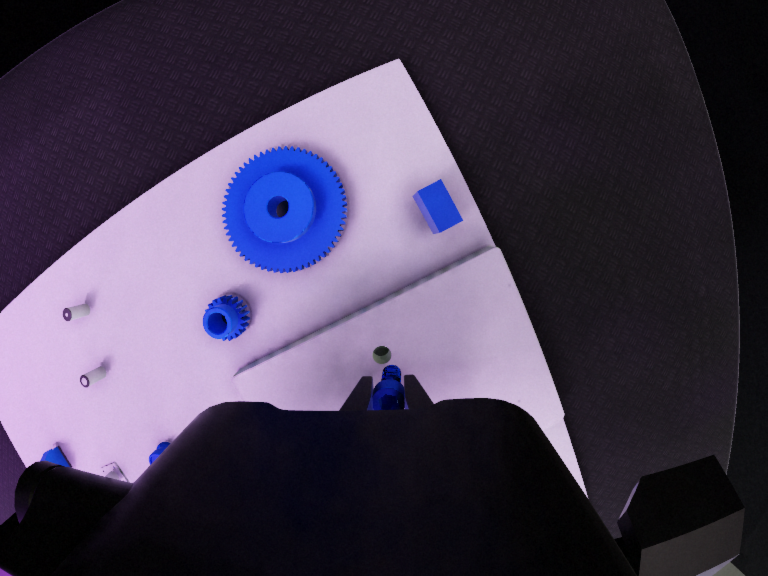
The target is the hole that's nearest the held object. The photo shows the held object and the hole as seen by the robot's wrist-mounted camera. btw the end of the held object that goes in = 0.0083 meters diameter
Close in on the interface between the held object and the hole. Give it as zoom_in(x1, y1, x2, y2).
zoom_in(340, 300, 440, 400)
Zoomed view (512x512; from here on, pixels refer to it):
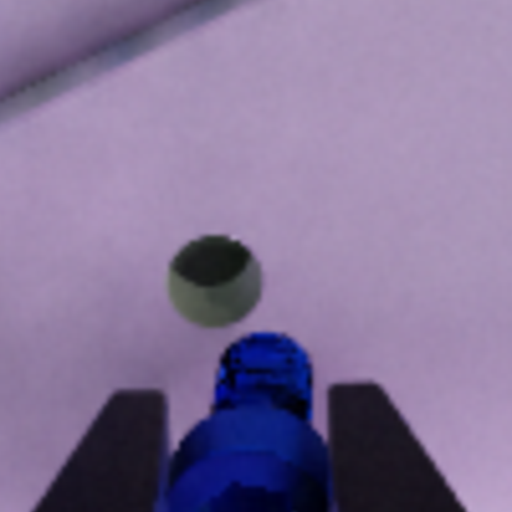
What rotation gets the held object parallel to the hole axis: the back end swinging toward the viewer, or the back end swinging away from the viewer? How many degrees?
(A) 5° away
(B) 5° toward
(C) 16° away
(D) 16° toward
B
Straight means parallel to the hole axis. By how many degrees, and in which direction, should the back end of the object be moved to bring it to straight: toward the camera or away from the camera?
5°, toward the camera
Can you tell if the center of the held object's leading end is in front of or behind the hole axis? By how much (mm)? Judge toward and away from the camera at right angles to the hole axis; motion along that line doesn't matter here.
behind, 3.5 mm
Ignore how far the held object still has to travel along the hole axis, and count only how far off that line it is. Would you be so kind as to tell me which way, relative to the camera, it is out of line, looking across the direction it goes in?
Away from the camera
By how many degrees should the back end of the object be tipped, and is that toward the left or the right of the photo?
8°, toward the right.
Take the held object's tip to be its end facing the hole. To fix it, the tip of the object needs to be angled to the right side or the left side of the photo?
It needs to be angled to the left side.
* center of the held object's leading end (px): (265, 373)
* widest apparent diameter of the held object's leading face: 96 px
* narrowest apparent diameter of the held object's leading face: 86 px
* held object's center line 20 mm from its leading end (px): (250, 480)
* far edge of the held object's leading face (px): (274, 416)
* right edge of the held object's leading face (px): (313, 366)
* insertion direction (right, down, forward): [-0.05, -0.11, 0.99]
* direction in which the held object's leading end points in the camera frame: [0.07, -0.21, 0.97]
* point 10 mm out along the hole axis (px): (219, 312)
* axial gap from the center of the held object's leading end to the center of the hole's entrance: 19.0 mm
